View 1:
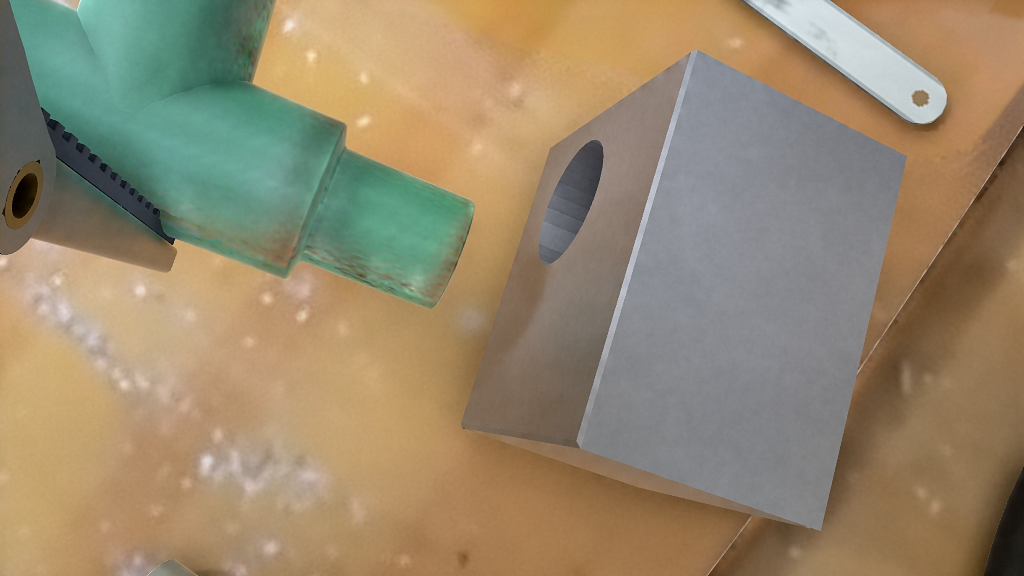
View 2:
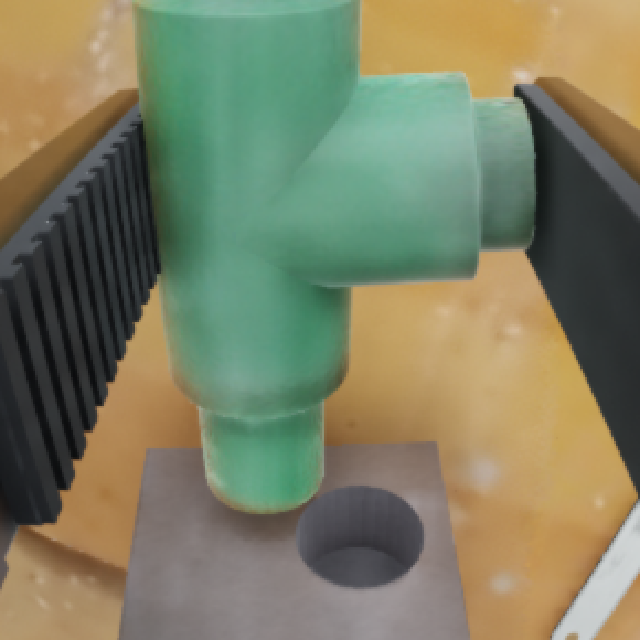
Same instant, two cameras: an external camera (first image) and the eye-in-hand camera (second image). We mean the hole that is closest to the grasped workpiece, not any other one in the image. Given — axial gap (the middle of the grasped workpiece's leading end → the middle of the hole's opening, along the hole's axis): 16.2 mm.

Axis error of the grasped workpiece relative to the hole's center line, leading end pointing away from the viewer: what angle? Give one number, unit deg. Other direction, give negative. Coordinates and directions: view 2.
-4
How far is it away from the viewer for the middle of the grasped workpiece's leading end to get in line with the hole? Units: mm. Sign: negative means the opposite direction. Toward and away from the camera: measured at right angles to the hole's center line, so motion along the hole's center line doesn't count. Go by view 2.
-2
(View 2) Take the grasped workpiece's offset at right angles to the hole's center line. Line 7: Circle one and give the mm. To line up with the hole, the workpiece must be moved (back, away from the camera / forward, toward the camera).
Forward, toward the camera, 2 mm
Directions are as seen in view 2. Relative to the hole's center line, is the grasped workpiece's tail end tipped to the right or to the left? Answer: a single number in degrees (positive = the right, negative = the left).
1
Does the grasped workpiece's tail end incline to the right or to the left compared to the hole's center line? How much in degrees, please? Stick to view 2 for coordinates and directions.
right, 1°
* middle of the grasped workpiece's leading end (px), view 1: (453, 256)
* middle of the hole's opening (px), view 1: (569, 202)
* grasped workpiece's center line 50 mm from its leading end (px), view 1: (158, 142)
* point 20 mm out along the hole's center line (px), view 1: (466, 157)
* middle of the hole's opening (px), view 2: (359, 534)
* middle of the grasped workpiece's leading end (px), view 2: (265, 472)
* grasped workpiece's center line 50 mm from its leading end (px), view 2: (249, 205)
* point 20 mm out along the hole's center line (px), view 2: (362, 464)
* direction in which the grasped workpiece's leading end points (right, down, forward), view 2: [-0.01, 0.83, 0.56]
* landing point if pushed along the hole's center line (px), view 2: (270, 528)
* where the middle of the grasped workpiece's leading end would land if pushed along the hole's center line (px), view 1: (538, 289)
